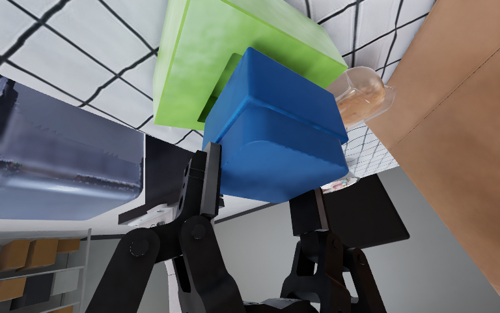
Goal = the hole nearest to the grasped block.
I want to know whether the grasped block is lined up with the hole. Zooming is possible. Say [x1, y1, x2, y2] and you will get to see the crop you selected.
[90, 0, 400, 310]
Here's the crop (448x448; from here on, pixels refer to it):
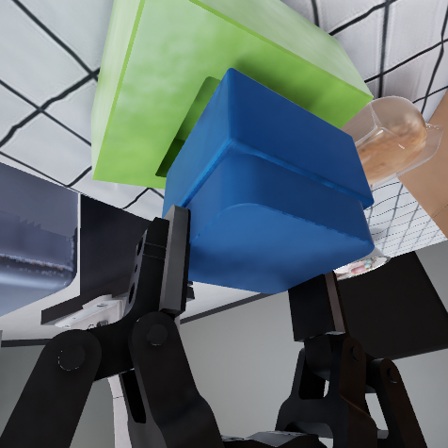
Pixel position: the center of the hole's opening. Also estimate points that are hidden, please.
(233, 148)
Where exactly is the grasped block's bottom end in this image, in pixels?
(253, 155)
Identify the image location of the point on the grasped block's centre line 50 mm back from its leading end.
(261, 251)
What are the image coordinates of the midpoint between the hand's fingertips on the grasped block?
(246, 243)
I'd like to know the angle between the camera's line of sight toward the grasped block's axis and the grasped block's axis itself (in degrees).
46°
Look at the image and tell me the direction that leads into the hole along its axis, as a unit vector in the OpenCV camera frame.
[-0.22, -0.88, 0.42]
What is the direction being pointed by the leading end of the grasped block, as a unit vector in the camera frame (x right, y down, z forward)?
[-0.02, -0.86, 0.51]
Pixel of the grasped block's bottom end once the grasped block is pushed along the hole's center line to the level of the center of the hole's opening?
(244, 129)
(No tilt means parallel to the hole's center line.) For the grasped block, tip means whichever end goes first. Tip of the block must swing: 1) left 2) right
1
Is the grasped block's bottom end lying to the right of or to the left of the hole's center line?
right
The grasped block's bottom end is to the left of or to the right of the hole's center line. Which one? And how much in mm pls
right, 9 mm
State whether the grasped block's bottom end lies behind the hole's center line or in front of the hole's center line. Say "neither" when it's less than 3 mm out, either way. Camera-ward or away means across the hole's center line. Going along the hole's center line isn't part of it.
in front
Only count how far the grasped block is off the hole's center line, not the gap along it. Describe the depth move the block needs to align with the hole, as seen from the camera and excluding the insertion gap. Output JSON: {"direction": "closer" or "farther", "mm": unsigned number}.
{"direction": "farther", "mm": 11}
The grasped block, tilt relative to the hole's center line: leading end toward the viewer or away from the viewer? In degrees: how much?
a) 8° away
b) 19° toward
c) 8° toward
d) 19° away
a
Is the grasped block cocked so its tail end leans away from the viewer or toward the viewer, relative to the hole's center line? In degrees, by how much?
toward, 8°
